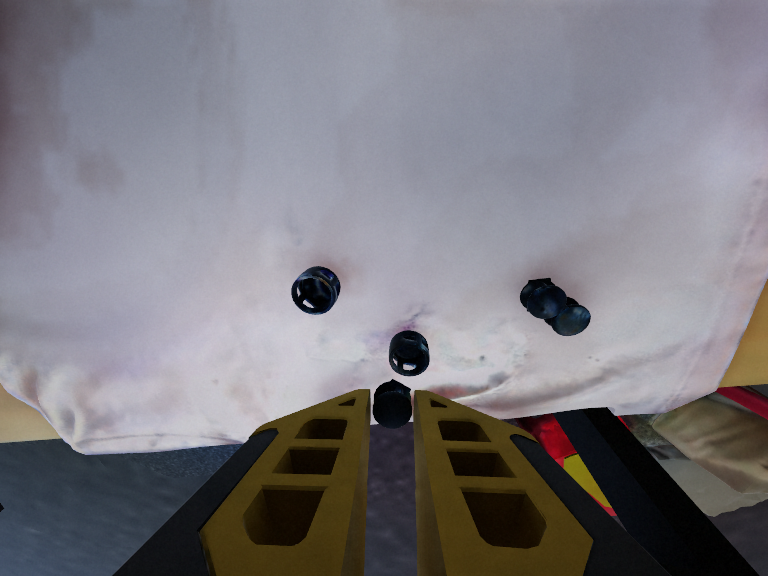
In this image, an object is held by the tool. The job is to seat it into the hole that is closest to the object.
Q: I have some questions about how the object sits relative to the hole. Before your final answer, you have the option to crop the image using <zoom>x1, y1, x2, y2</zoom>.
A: <zoom>330, 330, 460, 460</zoom>
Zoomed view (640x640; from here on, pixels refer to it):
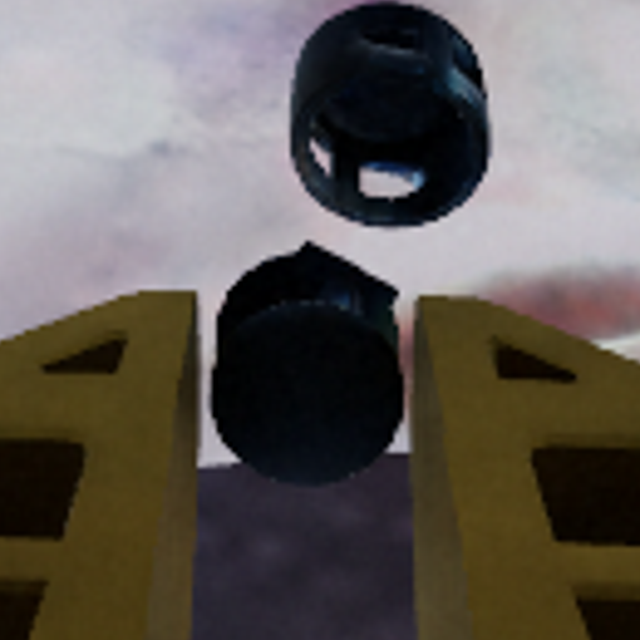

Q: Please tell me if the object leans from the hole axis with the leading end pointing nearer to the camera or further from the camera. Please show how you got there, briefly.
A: Leading end at [306, 334]
10 mm back along its center line: [307, 427]
If it were straight, that would be at [301, 455]
The difference has a component of 24.8 px nearer to the camera
At about 11.17 px/mm, that's 24.8 / 11.17 = 2.2 mm
Its back end leans asin(2.2 / 10) = 13° that way, so its leading end points further from the camera
Final answer: Further

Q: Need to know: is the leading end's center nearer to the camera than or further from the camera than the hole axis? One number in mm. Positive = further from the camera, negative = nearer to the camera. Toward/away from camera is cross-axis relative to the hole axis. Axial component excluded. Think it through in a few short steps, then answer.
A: Leading end at [306, 334], hole at [390, 153]
Gap along the axis ≈ 14.0 mm
Pushed straight in, it lands at [312, 199]
Its miss has a component of 48.2 px further from the camera
Scale that way ≈ 9.89 px/mm
Offset = 48.2 / 9.89 = 4.9 mm
Final answer: 4.9

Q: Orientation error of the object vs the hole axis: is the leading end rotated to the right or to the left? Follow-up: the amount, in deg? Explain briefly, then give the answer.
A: Leading end at [306, 334]
10 mm back along its center line: [307, 427]
If it were straight, that would be at [301, 455]
The difference has a component of 6.0 px to the right
At about 15.55 px/mm, that's 6.0 / 15.55 = 0.4 mm
Its back end leans asin(0.4 / 10) = 2° that way, so its leading end points to the left
Final answer: 2° left
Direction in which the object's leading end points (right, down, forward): [0.03, -0.18, 0.98]
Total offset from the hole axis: 7.9 mm
